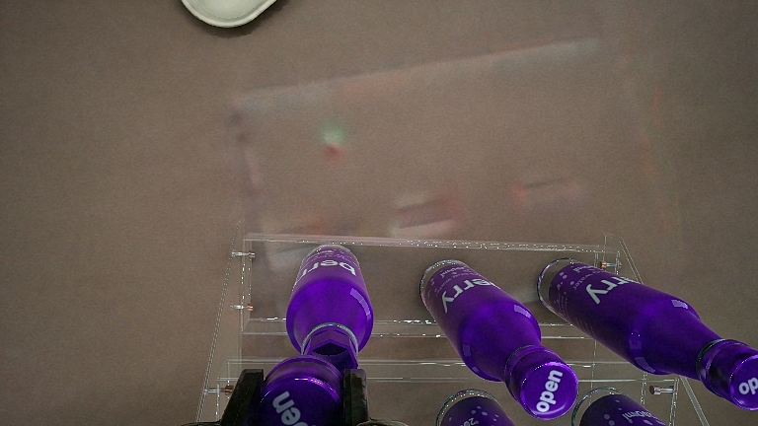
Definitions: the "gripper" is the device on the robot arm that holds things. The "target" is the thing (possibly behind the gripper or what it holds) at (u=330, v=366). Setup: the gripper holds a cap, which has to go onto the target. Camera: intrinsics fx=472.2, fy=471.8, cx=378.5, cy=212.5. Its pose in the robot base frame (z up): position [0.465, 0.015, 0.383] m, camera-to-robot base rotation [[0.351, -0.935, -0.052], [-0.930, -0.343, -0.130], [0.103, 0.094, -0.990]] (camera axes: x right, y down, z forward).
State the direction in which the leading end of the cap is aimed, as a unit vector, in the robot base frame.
[-0.07, -0.06, -1.00]
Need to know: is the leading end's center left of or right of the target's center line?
left
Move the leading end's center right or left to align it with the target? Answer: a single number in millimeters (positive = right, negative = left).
9.1
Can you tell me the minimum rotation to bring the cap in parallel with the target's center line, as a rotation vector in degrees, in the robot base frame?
[4, -4, 0]
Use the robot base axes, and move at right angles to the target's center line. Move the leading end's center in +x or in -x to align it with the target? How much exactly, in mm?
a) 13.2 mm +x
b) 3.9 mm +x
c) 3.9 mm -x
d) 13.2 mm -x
c
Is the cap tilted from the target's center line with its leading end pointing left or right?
right
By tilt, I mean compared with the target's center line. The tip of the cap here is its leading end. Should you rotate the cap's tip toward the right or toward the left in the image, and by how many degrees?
Toward the left, 2°
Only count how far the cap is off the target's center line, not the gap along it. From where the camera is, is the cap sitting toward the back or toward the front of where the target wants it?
front
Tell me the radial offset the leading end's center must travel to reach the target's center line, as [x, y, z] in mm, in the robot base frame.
[-3.9, -10.7, 0.0]
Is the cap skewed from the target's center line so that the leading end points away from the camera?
yes
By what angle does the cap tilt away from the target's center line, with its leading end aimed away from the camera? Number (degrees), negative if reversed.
5
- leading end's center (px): x=304, y=397
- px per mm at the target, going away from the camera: 2.3
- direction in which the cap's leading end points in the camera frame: [-0.07, -0.01, 1.00]
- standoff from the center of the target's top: 41.6 mm
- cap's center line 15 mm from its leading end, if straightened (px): x=301, y=421
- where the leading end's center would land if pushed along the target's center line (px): x=309, y=350
